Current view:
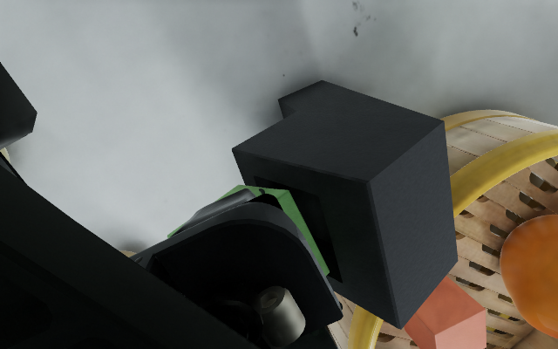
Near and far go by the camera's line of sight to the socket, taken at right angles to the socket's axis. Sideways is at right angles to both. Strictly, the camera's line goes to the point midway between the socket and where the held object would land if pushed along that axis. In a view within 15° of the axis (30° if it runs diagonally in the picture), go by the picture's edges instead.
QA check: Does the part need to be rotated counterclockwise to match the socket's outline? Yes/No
No
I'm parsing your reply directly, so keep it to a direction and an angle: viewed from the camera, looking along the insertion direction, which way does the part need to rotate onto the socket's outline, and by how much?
clockwise 10°
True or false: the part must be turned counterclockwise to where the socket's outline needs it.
False
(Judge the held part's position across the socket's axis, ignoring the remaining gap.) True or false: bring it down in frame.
True
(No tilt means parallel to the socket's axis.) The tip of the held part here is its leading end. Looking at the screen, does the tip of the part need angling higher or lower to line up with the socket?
Lower
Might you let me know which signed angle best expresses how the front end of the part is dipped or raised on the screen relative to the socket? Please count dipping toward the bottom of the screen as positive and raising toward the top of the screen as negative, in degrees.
-4°
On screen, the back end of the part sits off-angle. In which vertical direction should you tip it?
Up
